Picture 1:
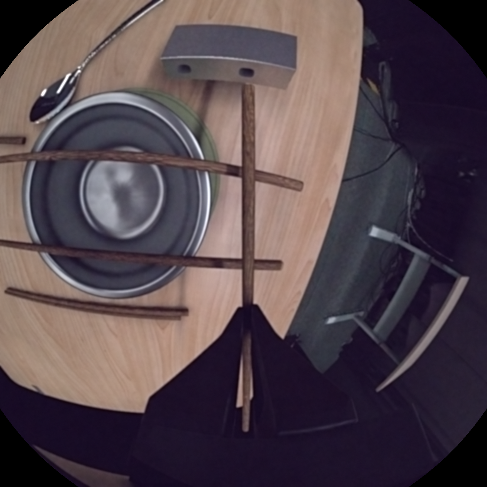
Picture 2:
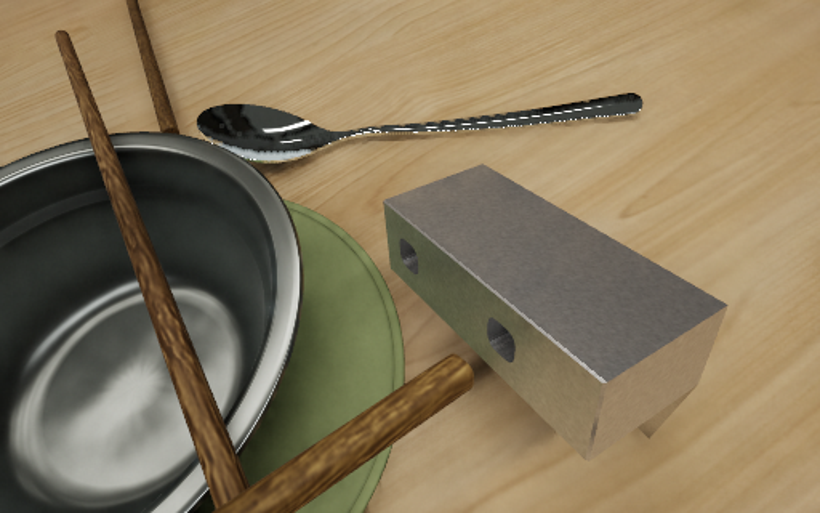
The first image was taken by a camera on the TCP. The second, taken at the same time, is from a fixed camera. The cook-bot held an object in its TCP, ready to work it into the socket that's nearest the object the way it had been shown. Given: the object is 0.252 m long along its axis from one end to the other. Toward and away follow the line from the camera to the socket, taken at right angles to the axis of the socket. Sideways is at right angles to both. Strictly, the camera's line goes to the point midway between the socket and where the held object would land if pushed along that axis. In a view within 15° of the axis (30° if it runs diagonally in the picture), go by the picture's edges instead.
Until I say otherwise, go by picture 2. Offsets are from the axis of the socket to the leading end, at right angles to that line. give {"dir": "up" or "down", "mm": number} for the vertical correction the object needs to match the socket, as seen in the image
{"dir": "up", "mm": 2}

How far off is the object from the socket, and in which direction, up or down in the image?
2 mm down

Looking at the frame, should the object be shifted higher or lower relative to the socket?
Higher

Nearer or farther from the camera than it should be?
nearer

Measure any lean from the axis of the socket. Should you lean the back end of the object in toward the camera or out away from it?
away

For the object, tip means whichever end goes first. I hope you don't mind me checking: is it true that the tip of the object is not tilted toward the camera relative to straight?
Yes

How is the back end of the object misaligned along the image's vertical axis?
Tilted down

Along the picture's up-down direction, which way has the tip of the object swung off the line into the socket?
Upward

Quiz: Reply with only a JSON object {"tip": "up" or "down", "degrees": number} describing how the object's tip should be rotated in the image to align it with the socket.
{"tip": "down", "degrees": 5}
